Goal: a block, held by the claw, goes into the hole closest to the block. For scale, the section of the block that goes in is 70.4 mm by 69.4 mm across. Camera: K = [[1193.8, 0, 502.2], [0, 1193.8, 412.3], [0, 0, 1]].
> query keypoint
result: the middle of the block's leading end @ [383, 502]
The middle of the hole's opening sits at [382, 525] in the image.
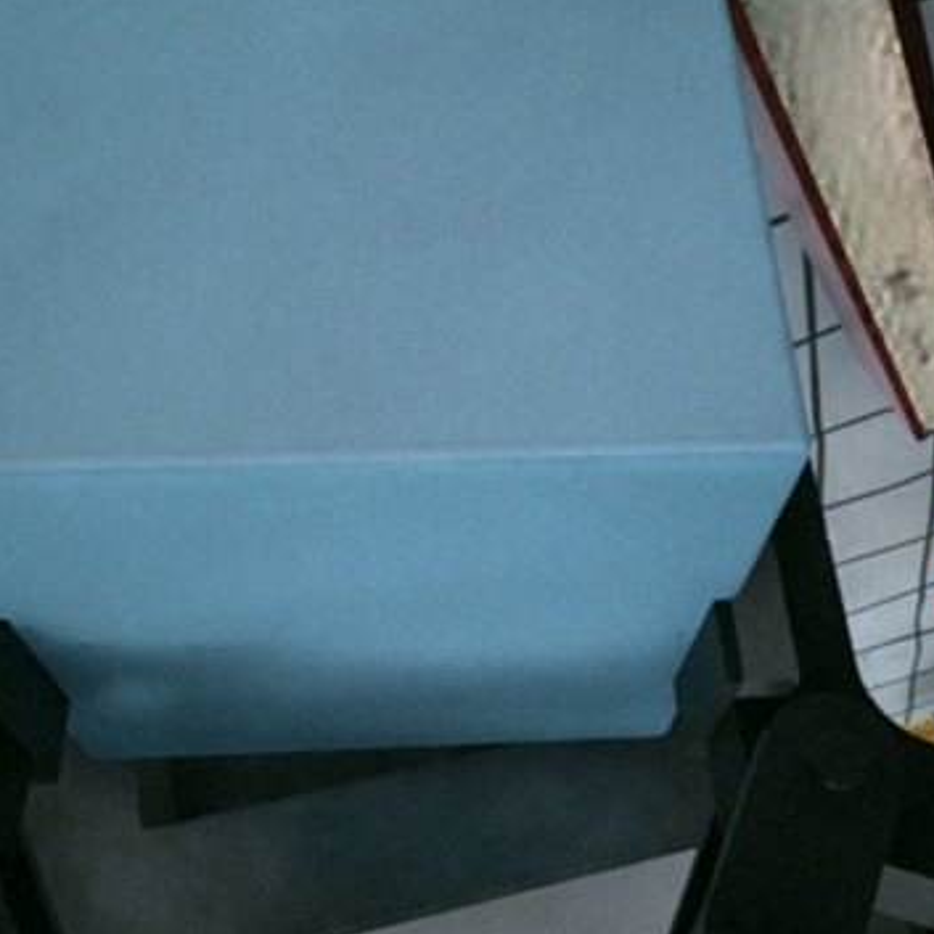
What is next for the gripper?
Tilt the block's rear end 4 degrees further from the camera, pivoting on its leading end. Turn it 11 degrees anticlockwise, as seen from its rear end. Shift the block 0.9 mm nearer to the camera. Then guide it straight in.
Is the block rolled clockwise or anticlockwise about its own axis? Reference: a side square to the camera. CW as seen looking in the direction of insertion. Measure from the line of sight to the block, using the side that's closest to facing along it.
Clockwise
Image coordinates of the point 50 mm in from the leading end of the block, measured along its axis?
[367, 270]
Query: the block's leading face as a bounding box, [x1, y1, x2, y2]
[89, 301, 665, 762]
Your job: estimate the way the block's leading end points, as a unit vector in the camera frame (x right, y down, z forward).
[-0.05, 0.54, 0.84]
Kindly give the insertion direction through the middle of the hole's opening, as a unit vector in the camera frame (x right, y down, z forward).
[-0.04, 0.60, 0.80]
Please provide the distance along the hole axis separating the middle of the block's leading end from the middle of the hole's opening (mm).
4.2 mm
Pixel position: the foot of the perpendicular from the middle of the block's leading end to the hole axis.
[381, 508]
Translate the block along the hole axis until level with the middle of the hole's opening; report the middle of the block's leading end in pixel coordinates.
[385, 519]
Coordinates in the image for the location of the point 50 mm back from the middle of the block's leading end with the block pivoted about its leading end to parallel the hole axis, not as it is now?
[365, 242]
